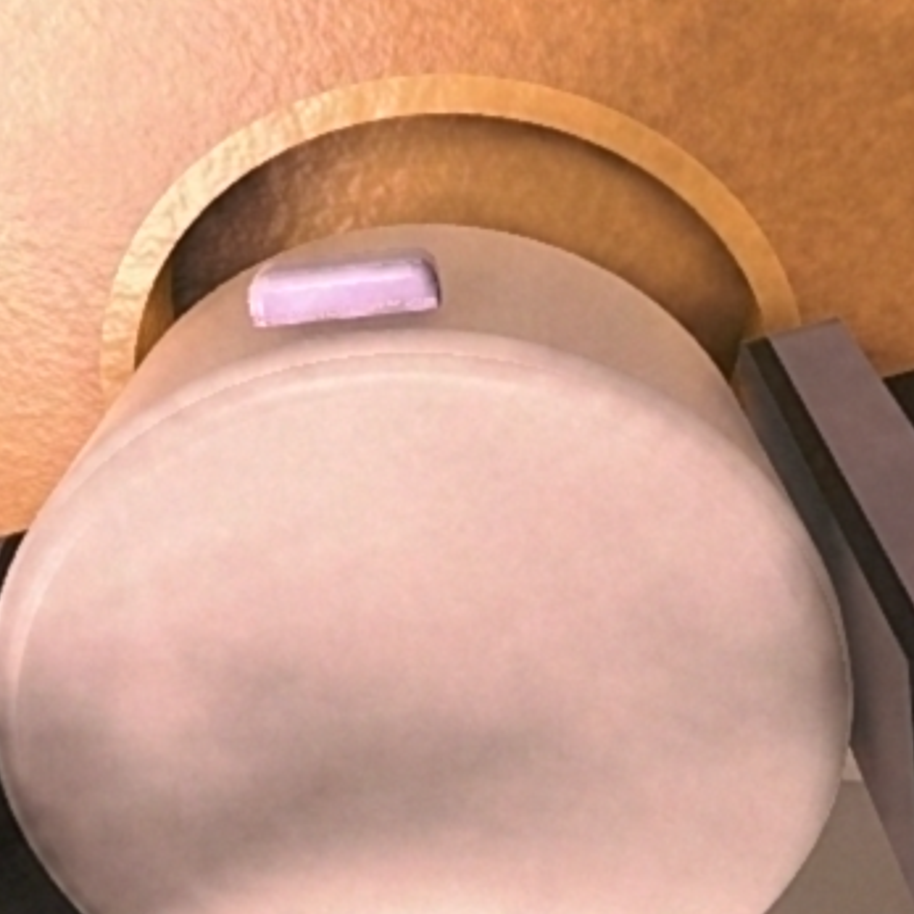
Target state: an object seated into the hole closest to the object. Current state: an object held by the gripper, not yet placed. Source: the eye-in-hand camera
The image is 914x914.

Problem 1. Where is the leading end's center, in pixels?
(432, 561)
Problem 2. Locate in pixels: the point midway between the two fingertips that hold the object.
(418, 556)
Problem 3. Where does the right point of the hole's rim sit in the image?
(766, 445)
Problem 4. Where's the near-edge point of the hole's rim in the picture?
(474, 113)
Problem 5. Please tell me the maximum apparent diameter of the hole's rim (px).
641 px
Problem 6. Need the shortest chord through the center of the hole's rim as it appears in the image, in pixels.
530 px
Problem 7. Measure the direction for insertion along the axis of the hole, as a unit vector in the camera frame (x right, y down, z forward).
[0.01, -0.67, 0.74]
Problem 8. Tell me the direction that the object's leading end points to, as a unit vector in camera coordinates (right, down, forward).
[-0.02, -0.48, 0.88]
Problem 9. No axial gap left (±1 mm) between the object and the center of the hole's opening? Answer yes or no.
No
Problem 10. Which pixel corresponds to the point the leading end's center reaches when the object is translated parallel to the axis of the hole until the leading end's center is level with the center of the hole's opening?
(439, 455)
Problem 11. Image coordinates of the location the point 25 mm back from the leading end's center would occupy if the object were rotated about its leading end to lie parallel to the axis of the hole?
(416, 812)
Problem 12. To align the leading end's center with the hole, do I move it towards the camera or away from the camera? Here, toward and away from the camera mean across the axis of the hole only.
Towards
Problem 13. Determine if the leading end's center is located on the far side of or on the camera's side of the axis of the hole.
Far side
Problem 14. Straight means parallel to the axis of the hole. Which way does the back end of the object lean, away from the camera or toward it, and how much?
Toward the camera, 13 degrees.
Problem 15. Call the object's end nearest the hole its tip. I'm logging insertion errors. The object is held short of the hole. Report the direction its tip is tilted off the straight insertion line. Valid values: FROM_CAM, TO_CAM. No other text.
FROM_CAM
